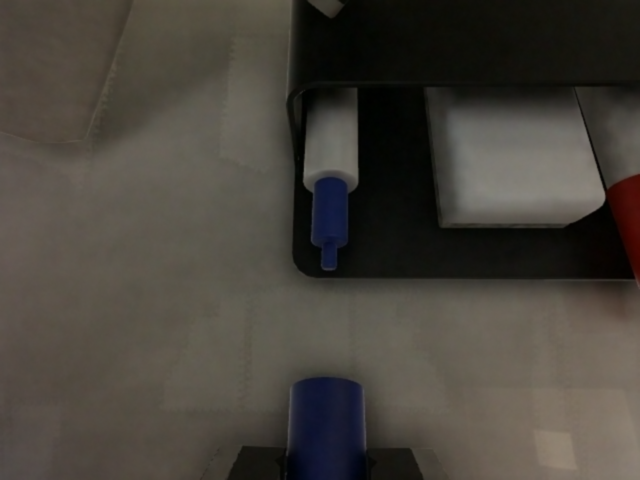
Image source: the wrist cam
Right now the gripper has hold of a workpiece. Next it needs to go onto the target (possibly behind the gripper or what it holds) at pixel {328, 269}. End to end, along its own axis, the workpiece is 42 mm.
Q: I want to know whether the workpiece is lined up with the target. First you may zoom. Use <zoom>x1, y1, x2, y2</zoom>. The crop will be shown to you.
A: <zoom>150, 120, 510, 480</zoom>
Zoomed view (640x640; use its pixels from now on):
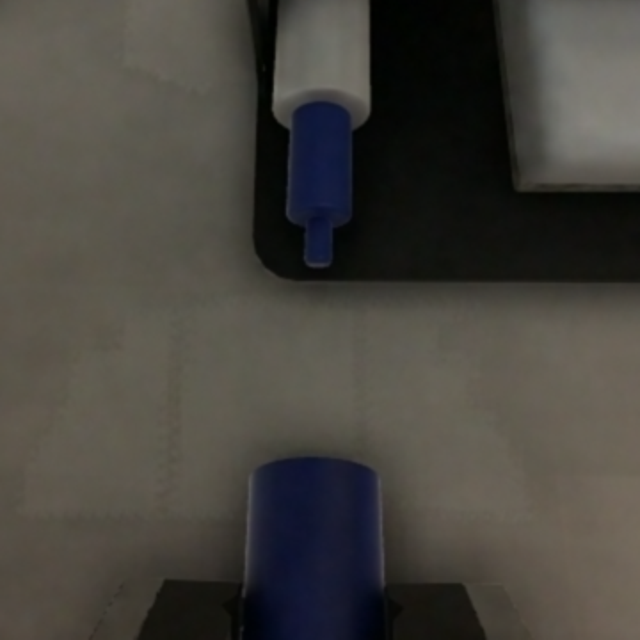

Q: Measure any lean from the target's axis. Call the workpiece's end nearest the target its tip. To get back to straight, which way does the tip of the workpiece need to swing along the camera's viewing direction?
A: Toward the camera

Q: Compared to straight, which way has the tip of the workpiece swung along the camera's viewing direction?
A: Away from the camera
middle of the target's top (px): (318, 265)
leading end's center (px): (314, 480)
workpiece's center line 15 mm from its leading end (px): (314, 600)
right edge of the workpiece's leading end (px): (380, 481)
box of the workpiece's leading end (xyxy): [250, 456, 380, 500]
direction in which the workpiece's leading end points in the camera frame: [0.02, -0.75, 0.66]
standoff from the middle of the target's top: 32 mm
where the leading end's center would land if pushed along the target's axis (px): (316, 265)
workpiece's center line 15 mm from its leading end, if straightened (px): (314, 599)
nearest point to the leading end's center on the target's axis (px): (317, 480)
